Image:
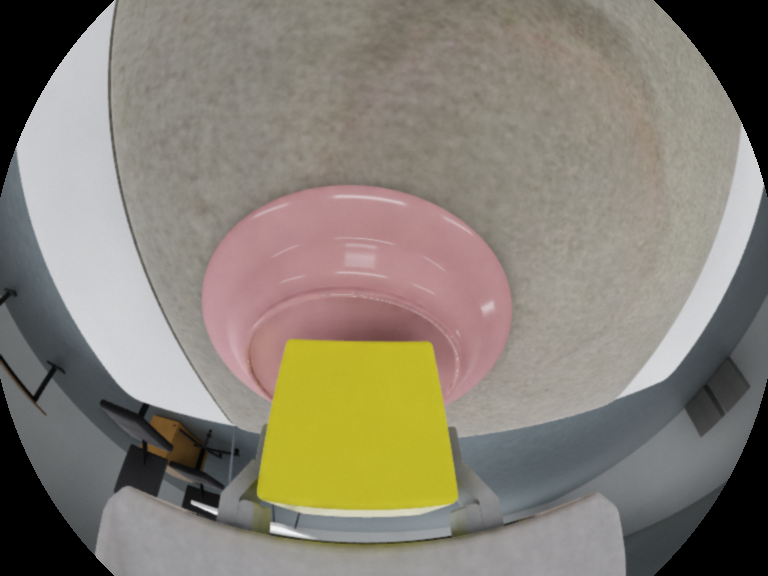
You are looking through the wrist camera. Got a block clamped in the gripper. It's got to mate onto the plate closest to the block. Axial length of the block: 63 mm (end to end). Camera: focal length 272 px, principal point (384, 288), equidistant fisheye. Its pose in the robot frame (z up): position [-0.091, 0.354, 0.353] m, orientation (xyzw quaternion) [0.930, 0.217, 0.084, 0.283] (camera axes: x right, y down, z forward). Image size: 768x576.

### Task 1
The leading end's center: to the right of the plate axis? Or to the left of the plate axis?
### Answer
Right

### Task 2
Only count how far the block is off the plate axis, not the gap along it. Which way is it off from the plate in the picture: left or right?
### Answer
Right

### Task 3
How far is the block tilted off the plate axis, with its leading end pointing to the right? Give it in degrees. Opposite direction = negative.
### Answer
-0.7

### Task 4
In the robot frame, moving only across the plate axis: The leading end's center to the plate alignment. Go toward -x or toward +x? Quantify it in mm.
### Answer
3.0 mm +x

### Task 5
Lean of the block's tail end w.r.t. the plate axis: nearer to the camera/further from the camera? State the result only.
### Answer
Further

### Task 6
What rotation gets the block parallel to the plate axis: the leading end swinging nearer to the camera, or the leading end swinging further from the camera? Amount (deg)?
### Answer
5.2 degrees further

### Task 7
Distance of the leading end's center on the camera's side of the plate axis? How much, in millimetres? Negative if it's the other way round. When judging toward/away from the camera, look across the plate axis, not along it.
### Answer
20.1

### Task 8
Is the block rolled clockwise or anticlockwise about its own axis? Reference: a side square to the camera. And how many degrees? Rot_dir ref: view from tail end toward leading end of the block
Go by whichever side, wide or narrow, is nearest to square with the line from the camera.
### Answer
1.5 degrees anticlockwise

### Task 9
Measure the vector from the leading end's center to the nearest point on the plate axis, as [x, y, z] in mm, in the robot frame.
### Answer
[3.0, -20.4, 0.0]

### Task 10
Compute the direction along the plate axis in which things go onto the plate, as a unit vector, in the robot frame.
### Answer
[0.00, 0.00, -1.00]

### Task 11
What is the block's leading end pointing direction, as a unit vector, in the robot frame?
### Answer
[-0.04, 0.08, -1.00]
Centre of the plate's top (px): (351, 380)
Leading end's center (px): (360, 378)
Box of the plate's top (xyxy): [248, 296, 456, 426]
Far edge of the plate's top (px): (350, 426)
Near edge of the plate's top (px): (354, 295)
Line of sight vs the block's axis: 58.6 degrees
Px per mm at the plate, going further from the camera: 1.0
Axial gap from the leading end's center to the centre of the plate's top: 13.3 mm
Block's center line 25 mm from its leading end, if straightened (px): (358, 424)
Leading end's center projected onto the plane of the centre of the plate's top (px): (360, 357)
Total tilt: 5.2 degrees
